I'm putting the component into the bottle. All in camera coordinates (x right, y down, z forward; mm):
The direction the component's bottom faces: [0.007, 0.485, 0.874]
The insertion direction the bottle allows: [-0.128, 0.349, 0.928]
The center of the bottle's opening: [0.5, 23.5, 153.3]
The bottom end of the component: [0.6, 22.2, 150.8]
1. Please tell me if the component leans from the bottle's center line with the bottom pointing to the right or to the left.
Right
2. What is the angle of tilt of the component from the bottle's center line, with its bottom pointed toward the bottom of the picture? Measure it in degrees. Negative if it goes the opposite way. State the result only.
8
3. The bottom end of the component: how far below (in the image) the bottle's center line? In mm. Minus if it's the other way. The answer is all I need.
0
